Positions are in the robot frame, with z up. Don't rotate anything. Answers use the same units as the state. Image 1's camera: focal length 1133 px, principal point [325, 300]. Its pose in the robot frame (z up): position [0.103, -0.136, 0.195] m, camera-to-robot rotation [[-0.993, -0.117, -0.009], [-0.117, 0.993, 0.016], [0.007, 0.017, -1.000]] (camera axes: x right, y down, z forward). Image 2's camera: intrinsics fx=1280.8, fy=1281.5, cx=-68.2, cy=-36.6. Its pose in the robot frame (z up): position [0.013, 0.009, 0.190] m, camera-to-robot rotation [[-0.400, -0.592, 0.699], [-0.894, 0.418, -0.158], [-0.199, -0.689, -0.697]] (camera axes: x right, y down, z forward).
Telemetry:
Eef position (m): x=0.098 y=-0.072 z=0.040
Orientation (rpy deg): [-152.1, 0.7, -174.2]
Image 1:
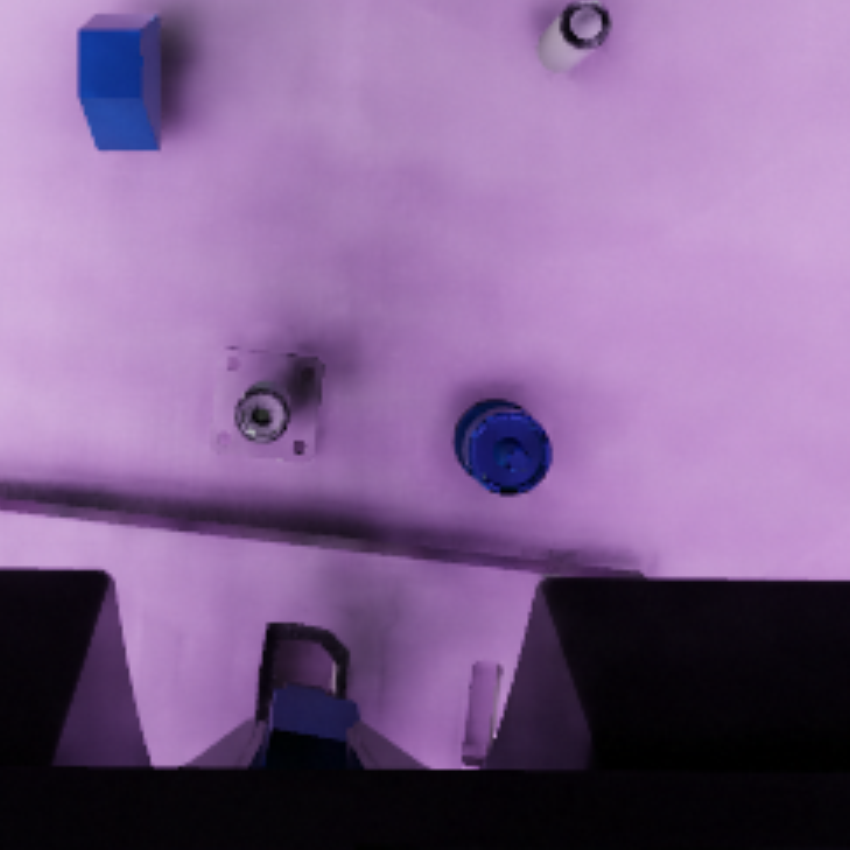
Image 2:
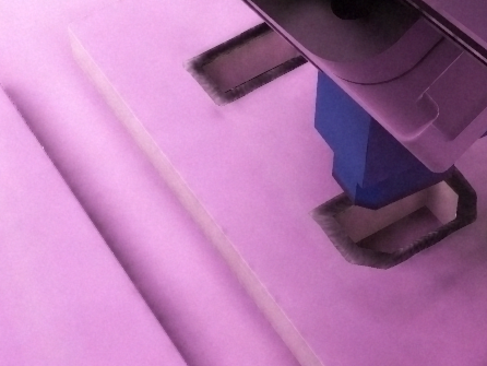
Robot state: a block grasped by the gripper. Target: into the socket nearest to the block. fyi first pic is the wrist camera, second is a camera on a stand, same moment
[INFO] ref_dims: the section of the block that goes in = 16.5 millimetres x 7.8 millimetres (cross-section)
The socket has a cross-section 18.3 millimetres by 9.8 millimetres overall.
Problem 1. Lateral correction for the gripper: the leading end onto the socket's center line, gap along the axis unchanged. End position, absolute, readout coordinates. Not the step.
x=0.098 y=-0.074 z=0.040
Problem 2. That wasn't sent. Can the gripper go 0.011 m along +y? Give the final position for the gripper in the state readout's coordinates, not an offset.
x=0.098 y=-0.061 z=0.040
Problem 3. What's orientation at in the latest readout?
[-152.1, 0.7, -174.2]
